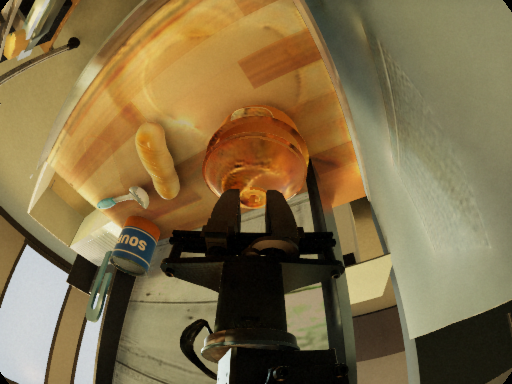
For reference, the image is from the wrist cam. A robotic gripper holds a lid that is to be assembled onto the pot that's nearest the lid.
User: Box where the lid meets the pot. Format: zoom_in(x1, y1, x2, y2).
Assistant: zoom_in(180, 40, 380, 240)
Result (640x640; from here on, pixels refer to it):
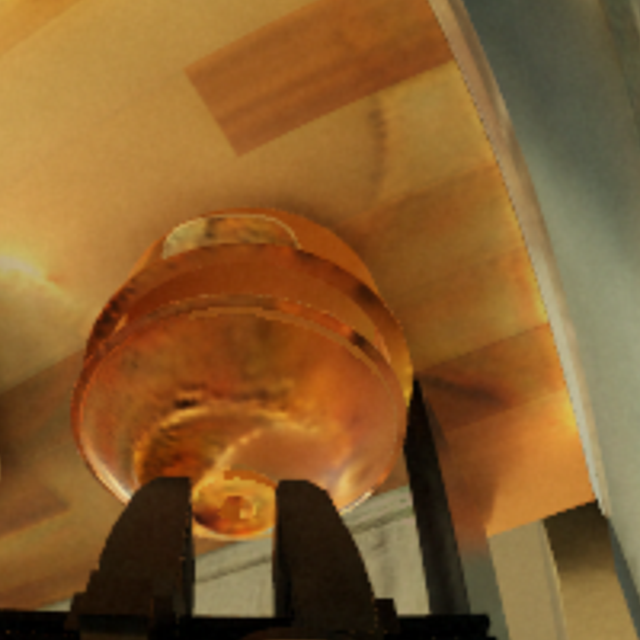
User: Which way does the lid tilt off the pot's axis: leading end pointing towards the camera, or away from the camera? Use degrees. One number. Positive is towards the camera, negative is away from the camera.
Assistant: 4
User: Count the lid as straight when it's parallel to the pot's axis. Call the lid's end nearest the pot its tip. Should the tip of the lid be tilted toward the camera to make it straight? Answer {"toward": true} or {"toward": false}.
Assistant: {"toward": false}
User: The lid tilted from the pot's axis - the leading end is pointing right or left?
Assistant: Left
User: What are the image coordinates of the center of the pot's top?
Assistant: (245, 393)
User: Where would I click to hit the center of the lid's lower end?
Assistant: (238, 435)
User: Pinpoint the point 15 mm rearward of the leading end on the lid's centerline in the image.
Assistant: (237, 480)
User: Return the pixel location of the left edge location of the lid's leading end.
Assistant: (71, 429)
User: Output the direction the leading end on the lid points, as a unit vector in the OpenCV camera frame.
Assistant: [0.01, -0.75, 0.66]
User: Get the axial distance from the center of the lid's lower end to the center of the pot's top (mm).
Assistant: 18.1
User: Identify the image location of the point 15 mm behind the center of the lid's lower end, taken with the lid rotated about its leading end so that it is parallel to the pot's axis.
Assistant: (235, 477)
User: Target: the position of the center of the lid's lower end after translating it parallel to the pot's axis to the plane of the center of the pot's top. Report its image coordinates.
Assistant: (241, 391)
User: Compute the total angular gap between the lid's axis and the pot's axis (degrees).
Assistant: 4
